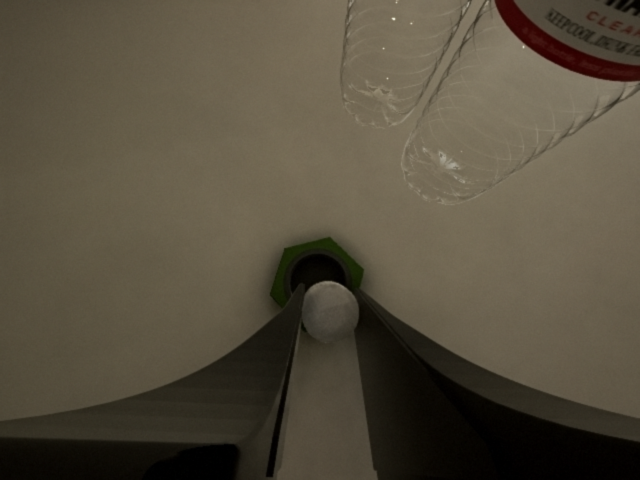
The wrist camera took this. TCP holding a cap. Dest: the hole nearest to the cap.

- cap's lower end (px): (327, 307)
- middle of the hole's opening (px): (317, 281)
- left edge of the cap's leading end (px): (301, 308)
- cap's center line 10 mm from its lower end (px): (329, 311)
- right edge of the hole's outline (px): (346, 281)
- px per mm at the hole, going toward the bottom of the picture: 1.7
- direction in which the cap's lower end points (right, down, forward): [-0.07, 0.09, 0.99]
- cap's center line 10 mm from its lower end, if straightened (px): (328, 307)
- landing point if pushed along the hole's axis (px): (326, 307)
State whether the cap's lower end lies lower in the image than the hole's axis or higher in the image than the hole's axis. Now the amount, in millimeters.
14.8 mm lower
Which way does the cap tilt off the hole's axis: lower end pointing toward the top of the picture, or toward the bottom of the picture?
up
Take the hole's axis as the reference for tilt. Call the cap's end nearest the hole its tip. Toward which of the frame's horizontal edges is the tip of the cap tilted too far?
Toward the top edge
